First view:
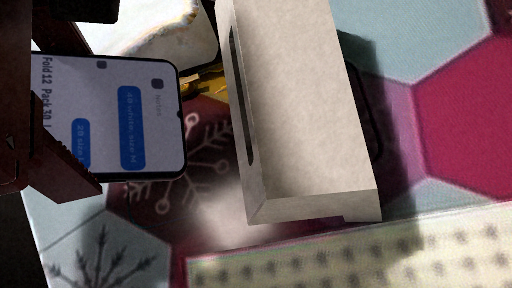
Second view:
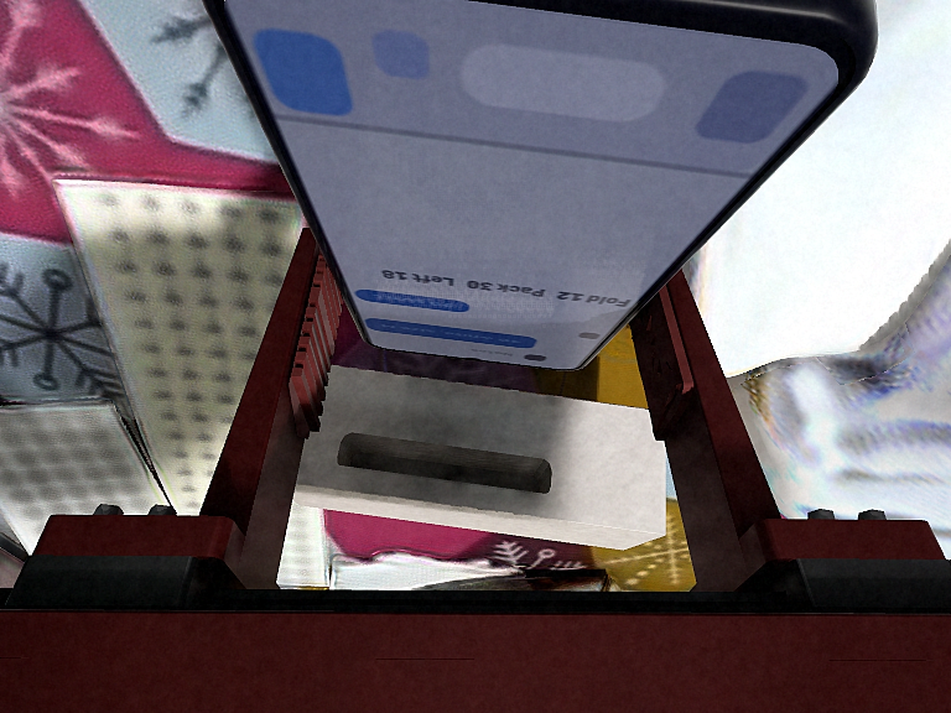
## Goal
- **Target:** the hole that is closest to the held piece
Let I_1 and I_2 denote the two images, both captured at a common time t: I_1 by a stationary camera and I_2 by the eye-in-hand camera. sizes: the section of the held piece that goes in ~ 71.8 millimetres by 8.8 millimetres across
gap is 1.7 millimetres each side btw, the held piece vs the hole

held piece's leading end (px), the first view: (182, 118)
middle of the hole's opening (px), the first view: (240, 93)
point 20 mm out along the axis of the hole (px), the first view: (199, 95)
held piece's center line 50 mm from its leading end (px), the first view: (85, 115)
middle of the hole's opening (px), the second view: (445, 462)
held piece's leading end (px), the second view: (473, 350)
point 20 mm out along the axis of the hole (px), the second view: (446, 447)
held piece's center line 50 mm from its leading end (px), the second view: (483, 299)
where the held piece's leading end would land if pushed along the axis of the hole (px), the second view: (470, 378)
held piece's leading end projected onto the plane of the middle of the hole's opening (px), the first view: (229, 115)

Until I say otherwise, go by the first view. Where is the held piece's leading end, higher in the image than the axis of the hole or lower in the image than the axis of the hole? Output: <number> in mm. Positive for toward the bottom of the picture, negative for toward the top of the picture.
+10.9

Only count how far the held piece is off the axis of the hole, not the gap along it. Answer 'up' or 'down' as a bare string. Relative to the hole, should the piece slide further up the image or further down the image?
up

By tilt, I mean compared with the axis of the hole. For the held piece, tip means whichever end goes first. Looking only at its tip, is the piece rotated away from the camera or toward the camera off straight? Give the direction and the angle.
Away from the camera, 7°

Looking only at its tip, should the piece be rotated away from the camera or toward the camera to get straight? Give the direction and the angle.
Toward the camera, 7°

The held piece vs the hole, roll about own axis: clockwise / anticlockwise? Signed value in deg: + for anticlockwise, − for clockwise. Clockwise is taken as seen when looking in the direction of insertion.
+1

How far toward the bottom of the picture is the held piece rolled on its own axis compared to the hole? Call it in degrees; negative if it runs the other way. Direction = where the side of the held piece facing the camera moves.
-1

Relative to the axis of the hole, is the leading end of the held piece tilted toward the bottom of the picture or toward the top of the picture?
down

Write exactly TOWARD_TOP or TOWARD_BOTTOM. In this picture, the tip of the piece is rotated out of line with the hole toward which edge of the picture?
TOWARD_BOTTOM

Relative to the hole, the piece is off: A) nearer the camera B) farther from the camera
B

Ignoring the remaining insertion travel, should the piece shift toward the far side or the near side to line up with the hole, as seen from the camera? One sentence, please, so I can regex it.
It should shift toward the near side.

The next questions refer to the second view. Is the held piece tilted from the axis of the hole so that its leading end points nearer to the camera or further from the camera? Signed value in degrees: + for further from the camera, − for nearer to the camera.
+9

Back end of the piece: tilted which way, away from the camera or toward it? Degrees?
Toward the camera, 9°
